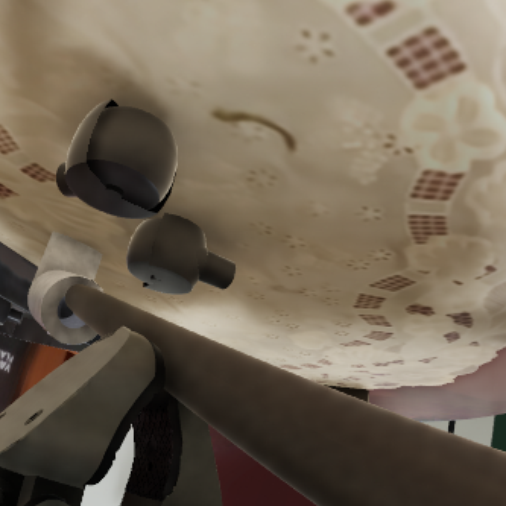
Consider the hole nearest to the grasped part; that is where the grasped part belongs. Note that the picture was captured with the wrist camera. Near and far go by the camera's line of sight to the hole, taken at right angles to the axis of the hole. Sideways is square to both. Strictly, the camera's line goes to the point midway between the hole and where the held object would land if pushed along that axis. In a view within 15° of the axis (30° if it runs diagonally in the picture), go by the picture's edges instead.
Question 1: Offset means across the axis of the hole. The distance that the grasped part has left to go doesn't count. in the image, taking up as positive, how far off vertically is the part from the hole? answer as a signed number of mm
+6.0 mm
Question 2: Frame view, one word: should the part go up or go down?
down
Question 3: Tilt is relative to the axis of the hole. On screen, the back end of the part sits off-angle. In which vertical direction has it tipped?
Down
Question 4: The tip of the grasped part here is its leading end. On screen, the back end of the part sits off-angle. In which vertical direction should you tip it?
Up
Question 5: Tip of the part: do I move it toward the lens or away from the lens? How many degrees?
Toward the lens, 3°
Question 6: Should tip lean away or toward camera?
toward
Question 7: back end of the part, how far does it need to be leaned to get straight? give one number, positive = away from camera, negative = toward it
+3°
